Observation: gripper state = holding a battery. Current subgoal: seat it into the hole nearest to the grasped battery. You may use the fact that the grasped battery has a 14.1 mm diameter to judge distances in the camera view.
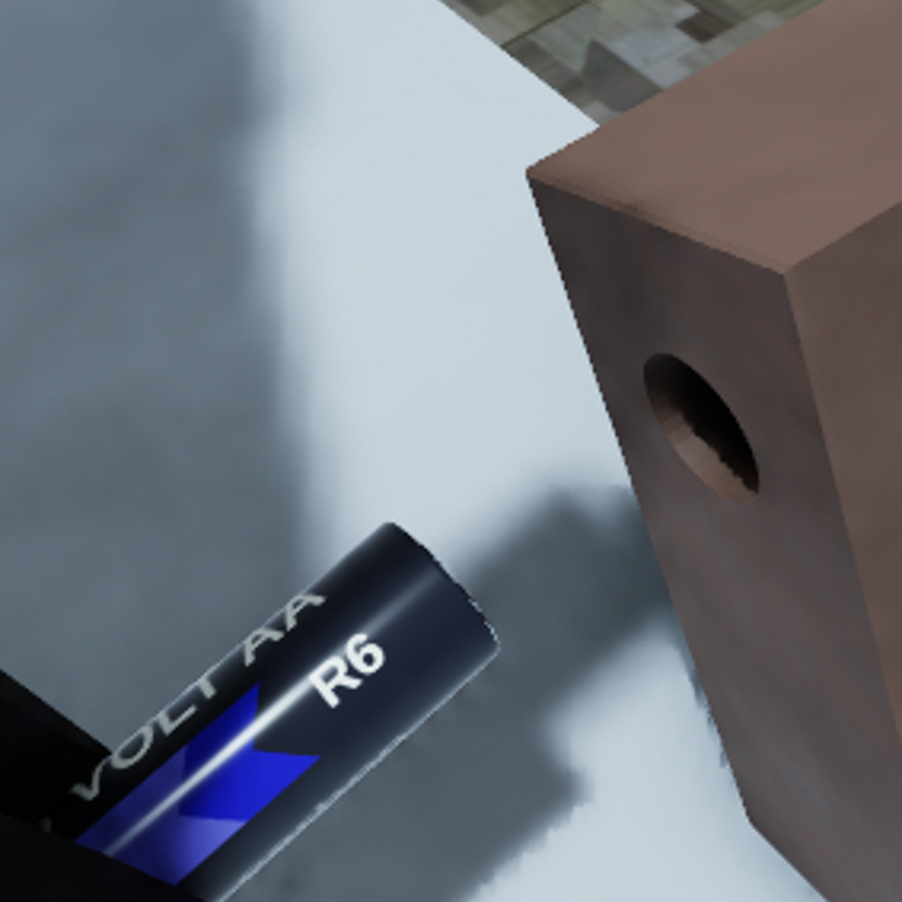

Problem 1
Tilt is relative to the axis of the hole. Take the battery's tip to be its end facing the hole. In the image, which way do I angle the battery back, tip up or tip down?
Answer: Tip down

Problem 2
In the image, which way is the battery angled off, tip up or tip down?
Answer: Tip up
